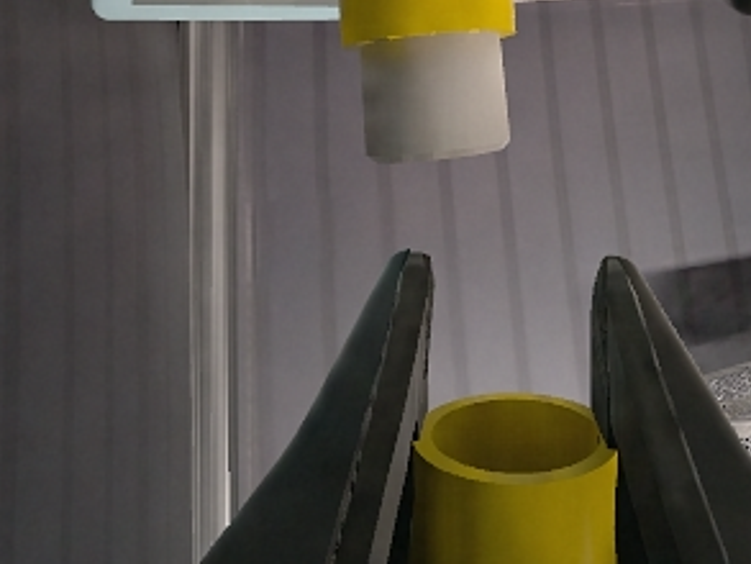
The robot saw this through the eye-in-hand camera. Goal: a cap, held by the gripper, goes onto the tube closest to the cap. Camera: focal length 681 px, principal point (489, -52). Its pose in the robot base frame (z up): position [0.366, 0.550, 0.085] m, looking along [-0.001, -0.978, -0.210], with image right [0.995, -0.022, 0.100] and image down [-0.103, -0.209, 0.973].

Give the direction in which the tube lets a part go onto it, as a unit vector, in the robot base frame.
[0.00, 0.00, -1.00]
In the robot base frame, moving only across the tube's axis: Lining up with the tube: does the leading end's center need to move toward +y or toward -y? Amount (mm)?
Hard to tell from this view: probably between 9.0 mm -y and 3.0 mm +y. I'd look again from closer, or from another side.
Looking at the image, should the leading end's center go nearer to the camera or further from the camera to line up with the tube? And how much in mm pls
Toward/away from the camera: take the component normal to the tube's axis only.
Hard to tell from this view: probably between 7.0 mm nearer and 11.0 mm further. I'd look again from closer, or from another side.
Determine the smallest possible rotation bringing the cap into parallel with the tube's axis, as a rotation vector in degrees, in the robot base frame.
[2, 6, 0]
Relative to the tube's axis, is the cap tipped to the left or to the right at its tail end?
Left
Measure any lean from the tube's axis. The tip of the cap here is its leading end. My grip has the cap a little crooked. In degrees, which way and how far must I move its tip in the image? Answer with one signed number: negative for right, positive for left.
6.0°
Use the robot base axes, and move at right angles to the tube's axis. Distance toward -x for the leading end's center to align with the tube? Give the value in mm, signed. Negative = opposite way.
6.8
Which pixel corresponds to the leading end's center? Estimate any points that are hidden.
(515, 431)
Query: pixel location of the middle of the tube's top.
(439, 154)
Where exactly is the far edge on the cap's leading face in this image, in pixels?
(508, 392)
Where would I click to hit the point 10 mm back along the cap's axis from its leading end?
(516, 526)
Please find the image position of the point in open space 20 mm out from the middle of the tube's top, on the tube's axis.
(452, 313)
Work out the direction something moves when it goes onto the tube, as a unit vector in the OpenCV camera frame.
[-0.10, -0.97, 0.21]
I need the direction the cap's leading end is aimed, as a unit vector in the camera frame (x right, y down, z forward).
[0.00, -0.97, 0.25]
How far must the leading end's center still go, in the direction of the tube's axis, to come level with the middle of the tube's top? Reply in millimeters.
34.2 mm
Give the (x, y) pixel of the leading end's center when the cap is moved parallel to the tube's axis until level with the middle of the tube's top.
(488, 149)
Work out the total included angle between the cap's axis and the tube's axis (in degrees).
6.3°
